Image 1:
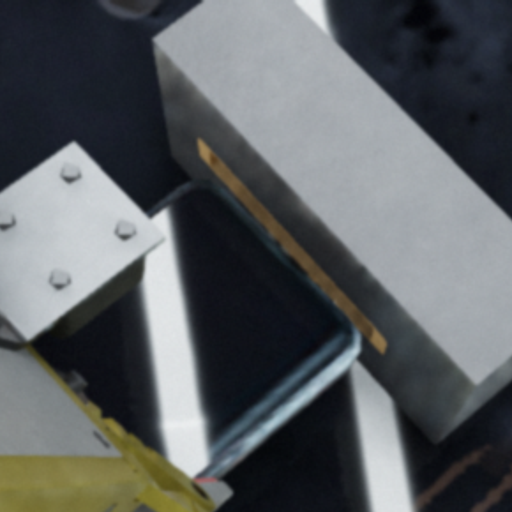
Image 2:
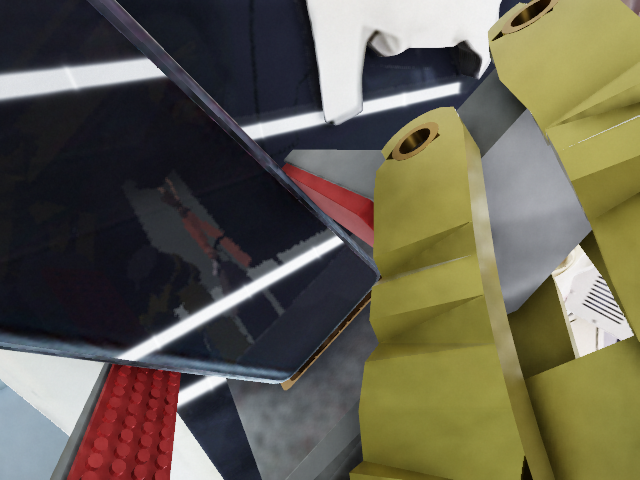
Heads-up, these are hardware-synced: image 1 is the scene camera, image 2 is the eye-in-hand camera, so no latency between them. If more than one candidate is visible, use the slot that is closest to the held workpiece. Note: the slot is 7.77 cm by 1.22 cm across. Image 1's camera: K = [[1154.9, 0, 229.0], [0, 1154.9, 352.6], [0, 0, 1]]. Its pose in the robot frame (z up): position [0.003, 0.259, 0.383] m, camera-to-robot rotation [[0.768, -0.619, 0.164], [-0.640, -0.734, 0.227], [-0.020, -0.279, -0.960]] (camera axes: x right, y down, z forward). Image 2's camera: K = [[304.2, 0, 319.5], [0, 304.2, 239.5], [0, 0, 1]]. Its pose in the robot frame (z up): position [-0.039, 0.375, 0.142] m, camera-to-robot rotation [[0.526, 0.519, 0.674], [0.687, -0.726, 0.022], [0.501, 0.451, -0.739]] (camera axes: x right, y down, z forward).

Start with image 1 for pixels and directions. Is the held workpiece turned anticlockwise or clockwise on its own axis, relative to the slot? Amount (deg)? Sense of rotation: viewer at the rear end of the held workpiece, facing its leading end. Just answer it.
Clockwise, 1°

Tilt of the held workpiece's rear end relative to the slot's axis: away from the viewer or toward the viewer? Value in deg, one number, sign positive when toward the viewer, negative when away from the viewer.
8

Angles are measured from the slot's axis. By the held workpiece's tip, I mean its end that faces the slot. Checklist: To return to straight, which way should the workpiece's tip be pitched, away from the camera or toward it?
The tip should be pitched 8° toward the camera.

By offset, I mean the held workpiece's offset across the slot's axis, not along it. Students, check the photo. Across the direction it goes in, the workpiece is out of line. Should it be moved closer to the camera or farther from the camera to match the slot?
Farther

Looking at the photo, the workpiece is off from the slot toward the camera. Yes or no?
Yes

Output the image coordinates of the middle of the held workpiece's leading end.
(284, 259)

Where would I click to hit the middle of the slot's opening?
(289, 244)

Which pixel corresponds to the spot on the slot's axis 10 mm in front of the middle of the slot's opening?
(264, 263)

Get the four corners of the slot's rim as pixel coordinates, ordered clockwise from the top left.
(209, 149), (374, 328), (370, 340), (210, 166)

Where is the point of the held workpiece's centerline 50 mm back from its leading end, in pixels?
(163, 357)

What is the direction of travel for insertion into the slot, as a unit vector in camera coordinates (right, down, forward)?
[0.77, -0.62, 0.16]

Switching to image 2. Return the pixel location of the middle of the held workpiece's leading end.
(329, 322)

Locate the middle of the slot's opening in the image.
(337, 319)

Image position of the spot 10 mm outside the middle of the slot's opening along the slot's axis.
(327, 313)

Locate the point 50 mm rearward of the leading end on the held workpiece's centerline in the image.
(271, 296)

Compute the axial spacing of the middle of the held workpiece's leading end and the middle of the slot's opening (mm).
4.6 mm

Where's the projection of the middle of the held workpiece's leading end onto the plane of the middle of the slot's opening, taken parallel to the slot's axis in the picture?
(334, 325)

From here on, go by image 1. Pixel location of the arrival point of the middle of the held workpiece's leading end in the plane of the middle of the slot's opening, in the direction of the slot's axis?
(296, 250)
